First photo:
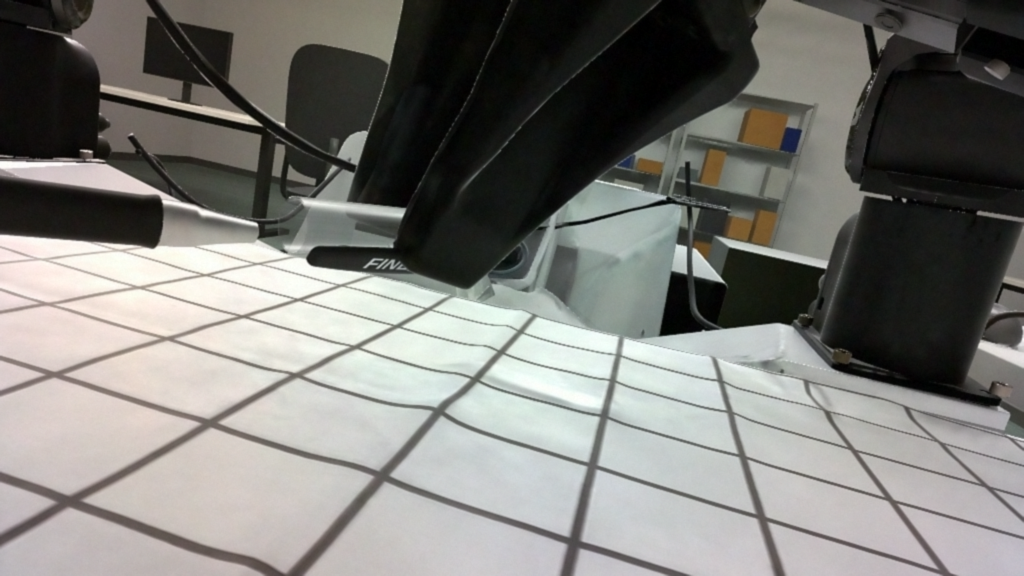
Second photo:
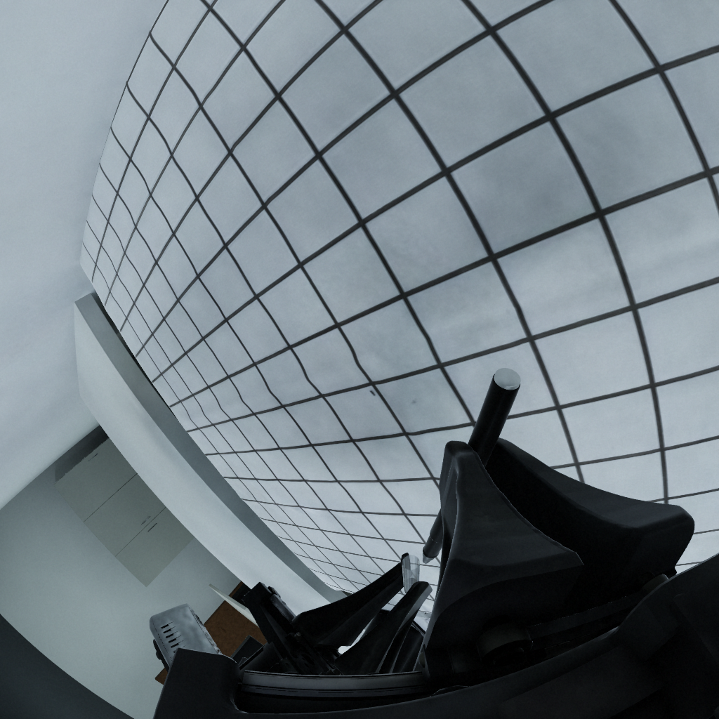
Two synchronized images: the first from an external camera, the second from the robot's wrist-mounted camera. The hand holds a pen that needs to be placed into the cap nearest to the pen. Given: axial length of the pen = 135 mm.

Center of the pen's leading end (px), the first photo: [256, 232]
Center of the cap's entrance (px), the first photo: [292, 225]
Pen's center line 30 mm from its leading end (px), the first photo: [41, 209]
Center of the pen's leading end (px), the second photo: [425, 560]
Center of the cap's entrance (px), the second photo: [410, 562]
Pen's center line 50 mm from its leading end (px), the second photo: [445, 521]
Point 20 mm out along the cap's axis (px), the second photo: [410, 546]
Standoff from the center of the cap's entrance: 2.2 mm
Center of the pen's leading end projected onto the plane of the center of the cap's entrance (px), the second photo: [425, 562]
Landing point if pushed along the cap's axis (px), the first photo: [268, 233]
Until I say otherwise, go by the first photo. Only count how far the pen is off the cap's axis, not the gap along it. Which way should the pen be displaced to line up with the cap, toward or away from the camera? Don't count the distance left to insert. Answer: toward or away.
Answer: toward
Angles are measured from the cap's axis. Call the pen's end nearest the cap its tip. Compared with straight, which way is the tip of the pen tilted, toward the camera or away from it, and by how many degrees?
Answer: Toward the camera, 9.9°
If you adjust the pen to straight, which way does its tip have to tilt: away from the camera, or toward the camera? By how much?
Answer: Away from the camera, 9.9 degrees
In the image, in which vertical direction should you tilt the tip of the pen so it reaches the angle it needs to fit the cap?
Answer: Up
